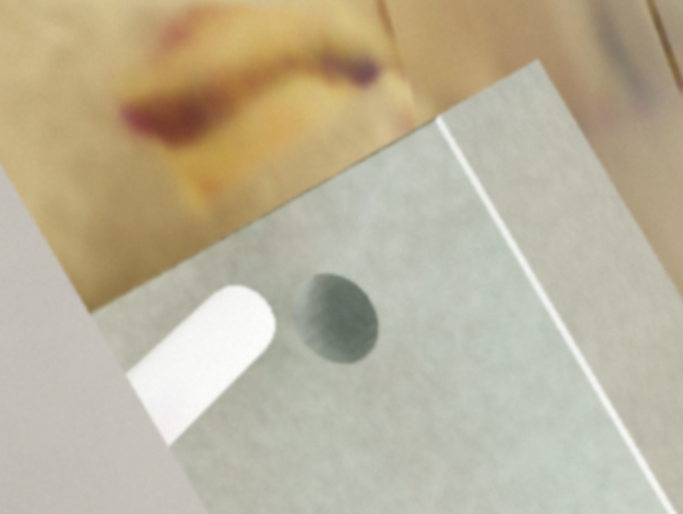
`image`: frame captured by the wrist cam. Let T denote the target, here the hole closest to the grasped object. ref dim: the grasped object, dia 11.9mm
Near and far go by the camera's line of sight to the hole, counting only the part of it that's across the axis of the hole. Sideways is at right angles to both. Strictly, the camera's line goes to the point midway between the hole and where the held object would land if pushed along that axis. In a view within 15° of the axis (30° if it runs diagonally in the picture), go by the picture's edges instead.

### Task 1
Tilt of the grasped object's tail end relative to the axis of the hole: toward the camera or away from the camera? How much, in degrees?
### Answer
Away, 4.5°
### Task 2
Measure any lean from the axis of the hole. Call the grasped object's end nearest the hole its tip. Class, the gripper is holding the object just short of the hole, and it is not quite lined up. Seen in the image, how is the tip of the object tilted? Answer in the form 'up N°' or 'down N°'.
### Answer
up 6.9°
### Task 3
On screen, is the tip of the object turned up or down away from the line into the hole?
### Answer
up
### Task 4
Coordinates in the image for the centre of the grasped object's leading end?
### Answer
(247, 313)
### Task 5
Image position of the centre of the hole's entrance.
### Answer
(334, 318)
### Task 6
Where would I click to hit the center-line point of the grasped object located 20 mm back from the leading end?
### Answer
(181, 376)
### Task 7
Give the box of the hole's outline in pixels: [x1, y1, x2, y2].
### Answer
[292, 273, 378, 363]
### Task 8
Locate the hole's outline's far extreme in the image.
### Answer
(302, 340)
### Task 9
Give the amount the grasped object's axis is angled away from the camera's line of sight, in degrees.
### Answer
43.5°
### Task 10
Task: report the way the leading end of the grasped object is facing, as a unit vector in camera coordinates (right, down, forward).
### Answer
[0.59, -0.42, 0.69]
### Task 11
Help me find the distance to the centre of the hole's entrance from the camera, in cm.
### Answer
22.9 cm
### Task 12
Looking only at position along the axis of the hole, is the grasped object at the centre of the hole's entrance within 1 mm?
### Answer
No
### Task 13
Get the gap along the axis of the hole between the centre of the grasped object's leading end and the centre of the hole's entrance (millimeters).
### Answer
17 mm
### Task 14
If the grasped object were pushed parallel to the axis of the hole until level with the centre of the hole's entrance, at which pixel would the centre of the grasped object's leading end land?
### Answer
(298, 279)
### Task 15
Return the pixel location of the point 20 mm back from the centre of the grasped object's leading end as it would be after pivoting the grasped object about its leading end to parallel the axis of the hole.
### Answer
(178, 359)
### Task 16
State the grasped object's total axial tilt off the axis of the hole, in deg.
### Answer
8.3°
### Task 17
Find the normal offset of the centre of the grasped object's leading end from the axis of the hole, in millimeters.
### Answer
9 mm
